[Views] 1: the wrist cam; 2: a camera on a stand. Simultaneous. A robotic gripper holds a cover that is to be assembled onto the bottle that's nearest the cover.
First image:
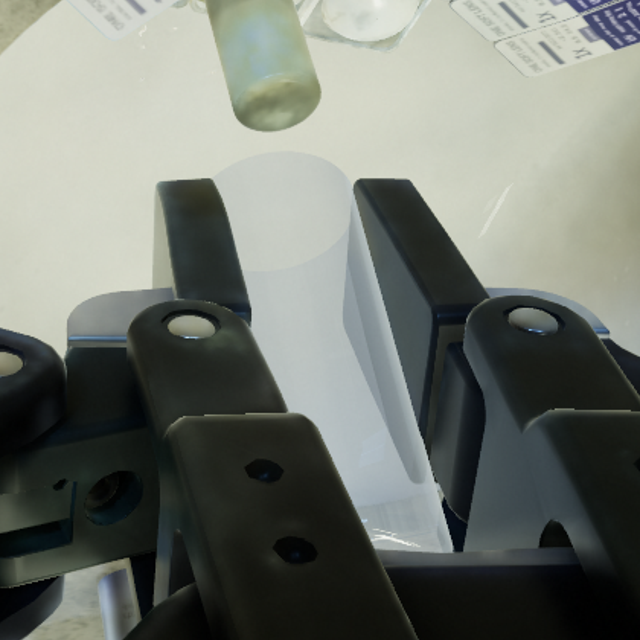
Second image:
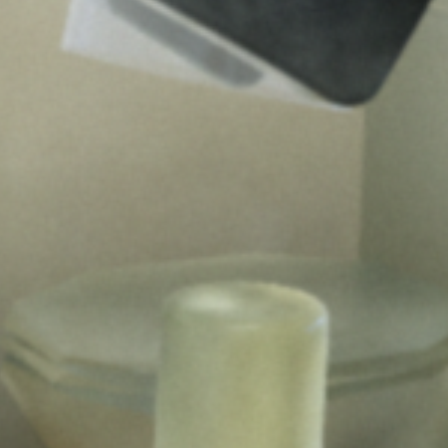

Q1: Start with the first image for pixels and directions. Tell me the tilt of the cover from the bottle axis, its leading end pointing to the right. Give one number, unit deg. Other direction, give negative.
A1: 1

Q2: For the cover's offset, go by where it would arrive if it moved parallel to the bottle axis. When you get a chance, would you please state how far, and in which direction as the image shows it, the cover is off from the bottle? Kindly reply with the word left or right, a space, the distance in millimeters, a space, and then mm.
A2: left 4 mm

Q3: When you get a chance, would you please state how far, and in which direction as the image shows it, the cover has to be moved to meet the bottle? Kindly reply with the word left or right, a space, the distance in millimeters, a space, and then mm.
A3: right 4 mm

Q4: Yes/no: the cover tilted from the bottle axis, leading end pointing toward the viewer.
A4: No

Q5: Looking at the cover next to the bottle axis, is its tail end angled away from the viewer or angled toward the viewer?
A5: Toward

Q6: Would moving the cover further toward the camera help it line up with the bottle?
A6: Yes

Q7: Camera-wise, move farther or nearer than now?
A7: Nearer
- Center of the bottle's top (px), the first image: [279, 107]
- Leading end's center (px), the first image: [272, 213]
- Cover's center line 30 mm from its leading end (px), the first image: [313, 393]
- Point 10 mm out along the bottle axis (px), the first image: [295, 164]
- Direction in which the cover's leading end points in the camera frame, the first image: [-0.05, -0.68, 0.73]
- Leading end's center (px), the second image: [207, 78]
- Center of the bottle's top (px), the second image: [245, 300]
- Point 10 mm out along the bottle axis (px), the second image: [253, 164]
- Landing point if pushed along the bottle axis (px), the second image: [195, 287]
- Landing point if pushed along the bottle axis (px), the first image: [249, 122]

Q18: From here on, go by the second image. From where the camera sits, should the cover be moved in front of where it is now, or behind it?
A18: in front

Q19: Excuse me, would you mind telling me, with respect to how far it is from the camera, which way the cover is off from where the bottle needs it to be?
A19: Too far from the camera
